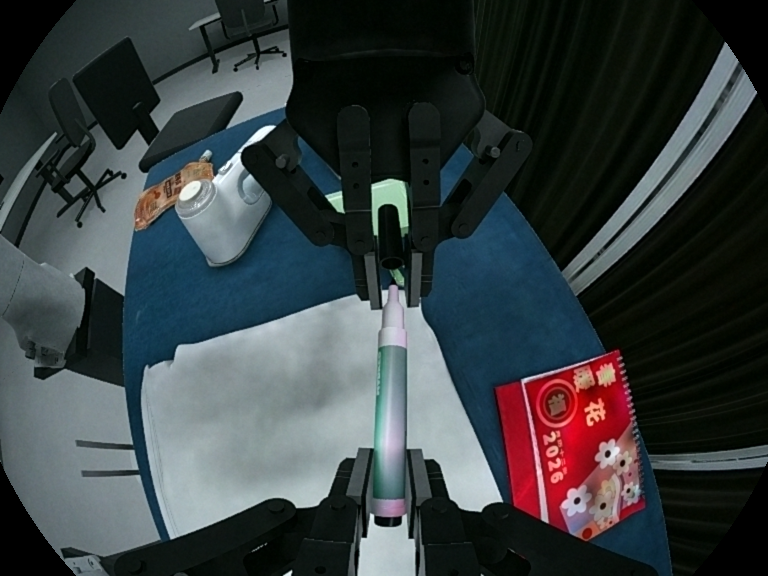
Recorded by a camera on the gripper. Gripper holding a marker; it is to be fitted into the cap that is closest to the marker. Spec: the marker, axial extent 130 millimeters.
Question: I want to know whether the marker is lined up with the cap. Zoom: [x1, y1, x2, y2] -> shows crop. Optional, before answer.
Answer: [330, 240, 430, 340]
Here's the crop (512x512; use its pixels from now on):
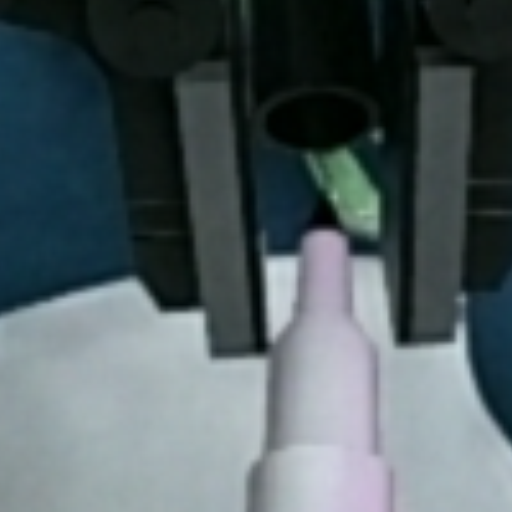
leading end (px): (325, 199)
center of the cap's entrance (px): (316, 121)
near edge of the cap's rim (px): (314, 93)
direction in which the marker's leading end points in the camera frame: [0.03, -0.84, 0.55]
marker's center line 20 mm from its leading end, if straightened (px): (337, 363)
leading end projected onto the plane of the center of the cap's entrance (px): (319, 120)

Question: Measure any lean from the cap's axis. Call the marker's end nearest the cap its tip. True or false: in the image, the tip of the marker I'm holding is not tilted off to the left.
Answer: True

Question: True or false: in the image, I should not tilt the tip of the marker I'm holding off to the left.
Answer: False

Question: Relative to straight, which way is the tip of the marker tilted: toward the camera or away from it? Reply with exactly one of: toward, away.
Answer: away

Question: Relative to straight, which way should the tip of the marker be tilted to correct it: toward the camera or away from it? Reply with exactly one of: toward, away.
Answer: toward
